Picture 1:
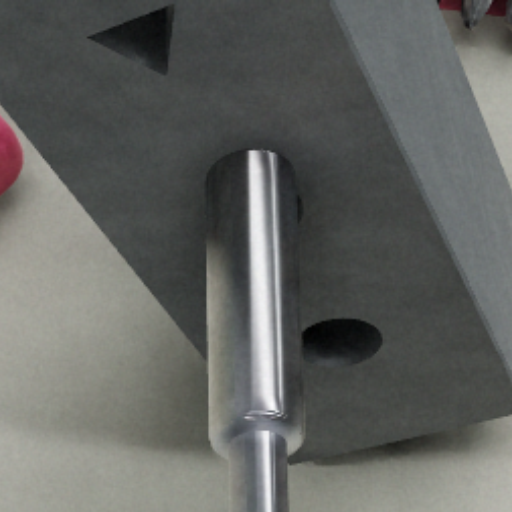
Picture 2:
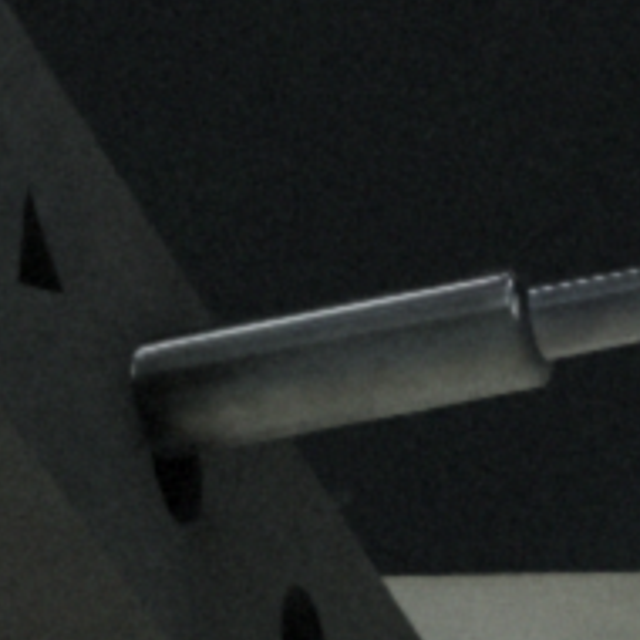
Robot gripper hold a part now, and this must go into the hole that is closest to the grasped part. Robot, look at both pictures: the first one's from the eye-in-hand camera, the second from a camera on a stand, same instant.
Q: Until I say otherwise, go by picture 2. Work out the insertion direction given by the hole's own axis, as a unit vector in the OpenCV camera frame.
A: [-0.94, 0.17, 0.29]
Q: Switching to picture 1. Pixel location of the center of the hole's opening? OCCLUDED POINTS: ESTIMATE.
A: (254, 212)
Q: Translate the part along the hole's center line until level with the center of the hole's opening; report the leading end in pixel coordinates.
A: (250, 176)
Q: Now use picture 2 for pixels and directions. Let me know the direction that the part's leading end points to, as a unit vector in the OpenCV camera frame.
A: [-0.94, 0.18, 0.28]
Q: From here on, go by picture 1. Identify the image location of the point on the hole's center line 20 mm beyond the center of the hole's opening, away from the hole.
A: (256, 364)
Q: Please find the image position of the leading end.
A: (250, 177)
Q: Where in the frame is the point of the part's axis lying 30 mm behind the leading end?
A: (257, 415)
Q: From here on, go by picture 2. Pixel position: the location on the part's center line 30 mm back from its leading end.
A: (498, 331)
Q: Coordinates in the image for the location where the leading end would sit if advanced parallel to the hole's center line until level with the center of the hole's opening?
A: (150, 399)
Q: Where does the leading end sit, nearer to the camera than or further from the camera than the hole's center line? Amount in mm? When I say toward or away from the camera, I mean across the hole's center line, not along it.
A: Nearer, 4 mm
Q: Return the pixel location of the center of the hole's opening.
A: (176, 460)
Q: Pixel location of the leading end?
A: (153, 399)
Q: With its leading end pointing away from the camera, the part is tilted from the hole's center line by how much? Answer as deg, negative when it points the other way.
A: -1
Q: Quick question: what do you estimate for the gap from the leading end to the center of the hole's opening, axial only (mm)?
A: 0 mm
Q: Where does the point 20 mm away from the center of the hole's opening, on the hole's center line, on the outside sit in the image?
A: (404, 418)
